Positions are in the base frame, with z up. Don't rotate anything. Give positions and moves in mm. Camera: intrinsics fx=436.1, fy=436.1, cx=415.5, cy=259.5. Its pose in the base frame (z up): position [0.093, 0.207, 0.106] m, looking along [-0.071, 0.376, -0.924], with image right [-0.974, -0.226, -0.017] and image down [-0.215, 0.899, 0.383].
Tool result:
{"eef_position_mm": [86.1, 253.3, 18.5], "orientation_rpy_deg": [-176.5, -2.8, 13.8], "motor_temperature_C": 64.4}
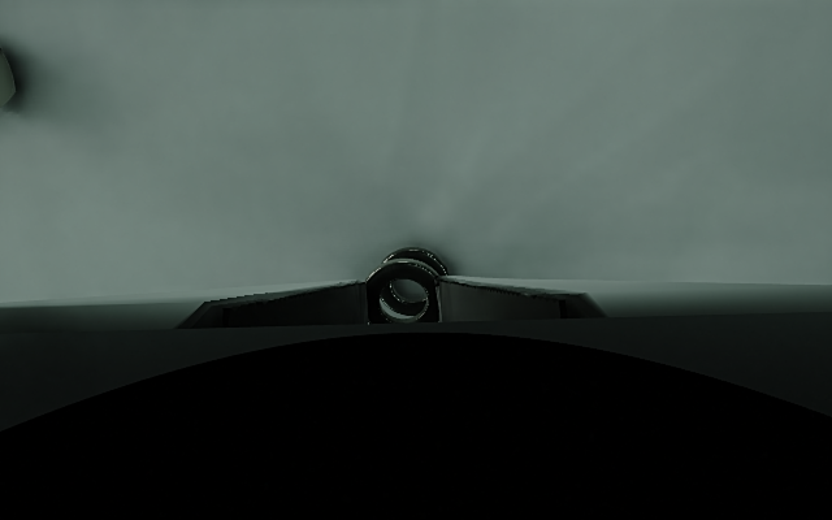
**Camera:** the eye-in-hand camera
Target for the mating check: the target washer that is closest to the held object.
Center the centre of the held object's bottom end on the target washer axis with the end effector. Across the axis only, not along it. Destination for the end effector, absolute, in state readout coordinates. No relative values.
[83.6, 256.3, 18.5]
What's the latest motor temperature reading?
64.4 C
